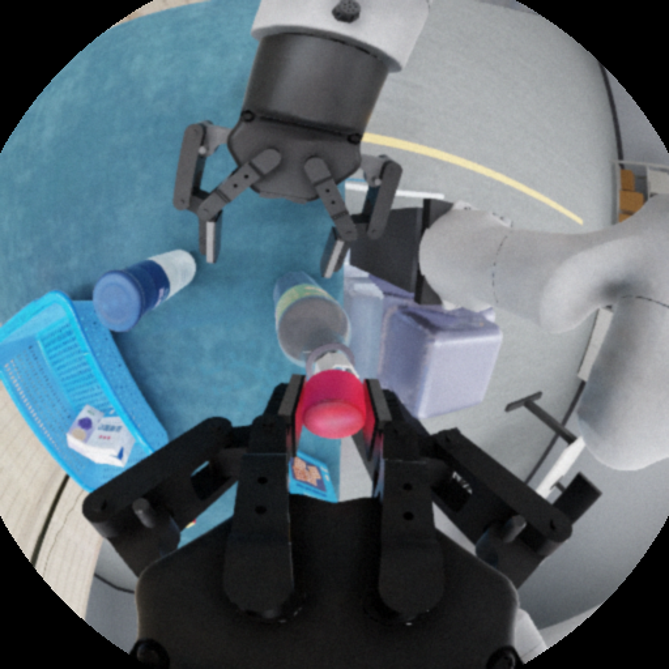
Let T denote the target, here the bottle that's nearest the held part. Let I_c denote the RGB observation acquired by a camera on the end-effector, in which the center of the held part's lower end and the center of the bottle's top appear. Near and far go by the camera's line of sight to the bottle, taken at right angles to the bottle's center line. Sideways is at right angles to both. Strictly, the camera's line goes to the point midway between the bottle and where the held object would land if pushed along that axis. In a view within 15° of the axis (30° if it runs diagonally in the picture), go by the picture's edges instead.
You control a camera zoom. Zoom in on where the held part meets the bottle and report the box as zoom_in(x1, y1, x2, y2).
zoom_in(250, 280, 390, 420)
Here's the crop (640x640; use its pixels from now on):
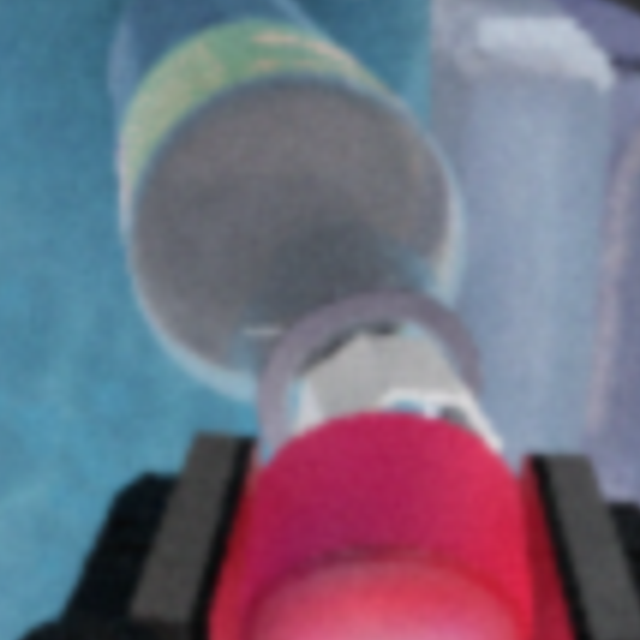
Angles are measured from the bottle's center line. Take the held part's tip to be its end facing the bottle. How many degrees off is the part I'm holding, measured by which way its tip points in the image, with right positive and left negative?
17°
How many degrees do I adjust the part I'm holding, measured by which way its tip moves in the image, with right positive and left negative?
-17°
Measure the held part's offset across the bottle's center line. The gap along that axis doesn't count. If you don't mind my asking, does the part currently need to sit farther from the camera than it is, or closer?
farther
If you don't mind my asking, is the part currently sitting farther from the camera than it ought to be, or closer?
closer
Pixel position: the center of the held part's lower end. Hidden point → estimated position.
(387, 515)
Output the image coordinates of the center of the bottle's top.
(409, 470)
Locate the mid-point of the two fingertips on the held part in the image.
(386, 550)
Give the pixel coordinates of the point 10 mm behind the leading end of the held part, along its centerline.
(385, 581)
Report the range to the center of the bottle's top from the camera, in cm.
15.3 cm
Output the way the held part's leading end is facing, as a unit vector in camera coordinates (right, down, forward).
[0.01, -0.53, 0.85]
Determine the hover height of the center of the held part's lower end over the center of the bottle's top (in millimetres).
17.7
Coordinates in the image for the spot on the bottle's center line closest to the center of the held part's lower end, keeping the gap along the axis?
(450, 552)
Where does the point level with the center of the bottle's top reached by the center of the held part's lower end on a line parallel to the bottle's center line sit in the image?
(351, 433)
